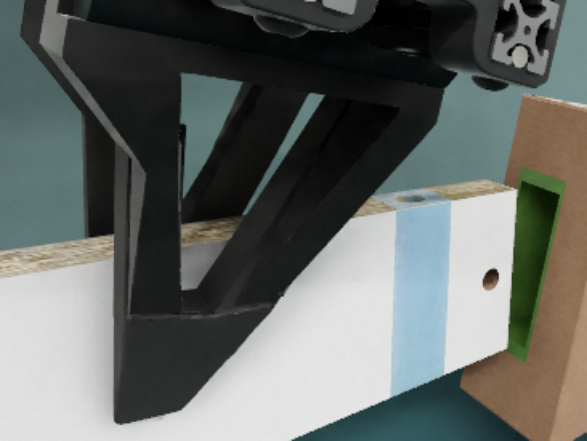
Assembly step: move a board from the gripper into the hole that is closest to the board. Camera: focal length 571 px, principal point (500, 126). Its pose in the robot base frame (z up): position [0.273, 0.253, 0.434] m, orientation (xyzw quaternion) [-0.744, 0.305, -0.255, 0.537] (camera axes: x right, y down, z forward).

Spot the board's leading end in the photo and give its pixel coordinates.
(496, 262)

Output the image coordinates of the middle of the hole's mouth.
(523, 263)

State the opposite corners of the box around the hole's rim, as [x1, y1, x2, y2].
[489, 180, 559, 348]

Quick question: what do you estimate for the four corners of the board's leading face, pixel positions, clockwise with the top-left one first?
(484, 179), (517, 189), (507, 348), (476, 328)

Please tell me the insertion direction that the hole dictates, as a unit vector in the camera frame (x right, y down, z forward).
[0.66, 0.07, 0.75]

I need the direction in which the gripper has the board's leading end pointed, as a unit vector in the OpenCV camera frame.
[0.74, -0.05, 0.67]

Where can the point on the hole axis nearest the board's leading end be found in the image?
(498, 267)

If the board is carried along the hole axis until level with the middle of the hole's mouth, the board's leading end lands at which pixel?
(521, 258)

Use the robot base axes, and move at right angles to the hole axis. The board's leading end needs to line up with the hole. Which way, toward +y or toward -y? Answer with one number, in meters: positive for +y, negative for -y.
-0.0012

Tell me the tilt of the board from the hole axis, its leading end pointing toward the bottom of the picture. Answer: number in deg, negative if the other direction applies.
-5

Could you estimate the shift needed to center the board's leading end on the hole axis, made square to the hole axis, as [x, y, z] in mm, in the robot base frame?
[-0.3, -1.2, -1.1]

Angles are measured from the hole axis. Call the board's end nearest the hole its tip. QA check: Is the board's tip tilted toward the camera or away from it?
The tip is tilted 8° toward the camera.

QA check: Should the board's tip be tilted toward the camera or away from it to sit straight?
The tip should be tilted 8° away from the camera.

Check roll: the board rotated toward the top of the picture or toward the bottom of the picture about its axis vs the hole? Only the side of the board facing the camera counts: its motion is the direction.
Up

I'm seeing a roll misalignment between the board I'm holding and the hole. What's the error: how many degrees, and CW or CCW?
4° CCW

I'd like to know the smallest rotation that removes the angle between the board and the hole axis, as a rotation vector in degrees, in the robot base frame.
[1, 8, 5]

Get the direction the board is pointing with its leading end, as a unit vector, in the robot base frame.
[0.99, -0.10, -0.11]
